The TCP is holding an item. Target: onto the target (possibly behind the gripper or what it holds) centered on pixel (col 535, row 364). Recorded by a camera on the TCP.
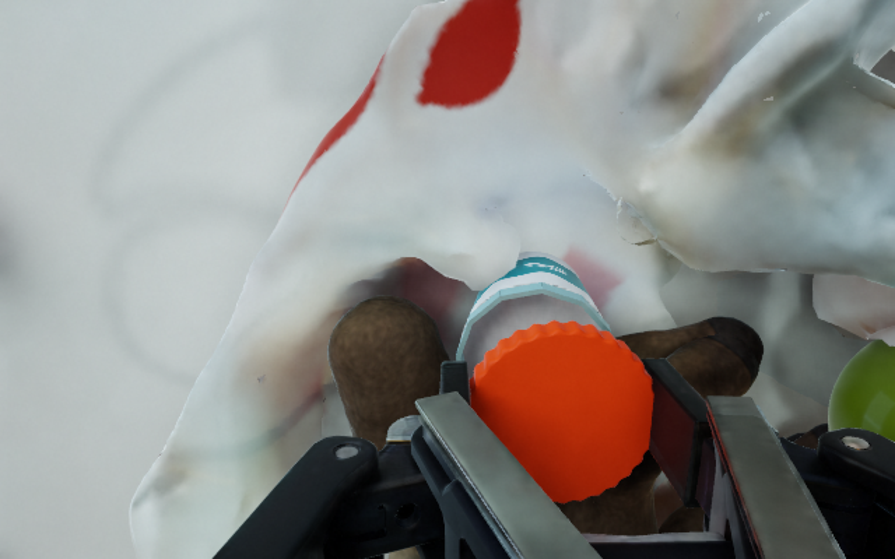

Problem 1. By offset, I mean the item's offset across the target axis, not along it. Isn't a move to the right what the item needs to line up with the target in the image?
No

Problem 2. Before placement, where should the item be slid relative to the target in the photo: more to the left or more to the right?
It should be slid more to the left.

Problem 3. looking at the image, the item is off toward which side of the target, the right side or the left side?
the right side

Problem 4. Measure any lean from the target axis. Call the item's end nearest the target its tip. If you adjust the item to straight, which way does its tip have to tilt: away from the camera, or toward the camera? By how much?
Toward the camera, 1.5 degrees

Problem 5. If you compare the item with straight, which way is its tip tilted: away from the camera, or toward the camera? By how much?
Away from the camera, 1.5 degrees

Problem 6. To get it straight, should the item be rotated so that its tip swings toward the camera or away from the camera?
Toward the camera

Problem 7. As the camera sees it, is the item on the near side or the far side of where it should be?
the far side

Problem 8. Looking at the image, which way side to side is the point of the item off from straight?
Left

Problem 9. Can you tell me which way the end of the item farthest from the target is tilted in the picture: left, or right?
Right

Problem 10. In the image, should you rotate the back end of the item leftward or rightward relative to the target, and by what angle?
Leftward, 7.0°
